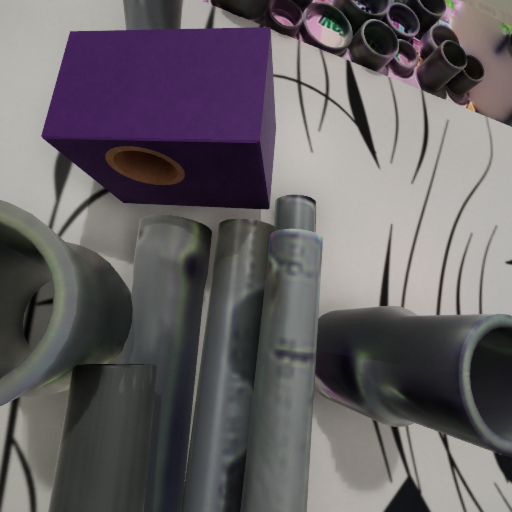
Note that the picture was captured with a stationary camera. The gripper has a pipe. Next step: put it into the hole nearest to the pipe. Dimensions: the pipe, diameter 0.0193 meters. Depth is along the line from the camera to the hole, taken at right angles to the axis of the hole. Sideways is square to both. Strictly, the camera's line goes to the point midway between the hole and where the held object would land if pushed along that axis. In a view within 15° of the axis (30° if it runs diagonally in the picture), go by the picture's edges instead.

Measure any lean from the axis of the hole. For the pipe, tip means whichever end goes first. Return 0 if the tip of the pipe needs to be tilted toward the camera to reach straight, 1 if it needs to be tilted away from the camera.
0
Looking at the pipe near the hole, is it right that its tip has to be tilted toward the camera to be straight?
Yes
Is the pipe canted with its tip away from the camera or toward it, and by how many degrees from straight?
Tip away from the camera, 5.9°
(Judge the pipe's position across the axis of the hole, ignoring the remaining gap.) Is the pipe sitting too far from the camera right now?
No
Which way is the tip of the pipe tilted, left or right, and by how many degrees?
Left, 2.6 degrees
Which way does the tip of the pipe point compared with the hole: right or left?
Left
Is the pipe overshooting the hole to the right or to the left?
right
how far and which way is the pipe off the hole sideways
1.7 mm right
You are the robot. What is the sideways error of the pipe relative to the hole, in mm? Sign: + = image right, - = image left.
+1.7 mm
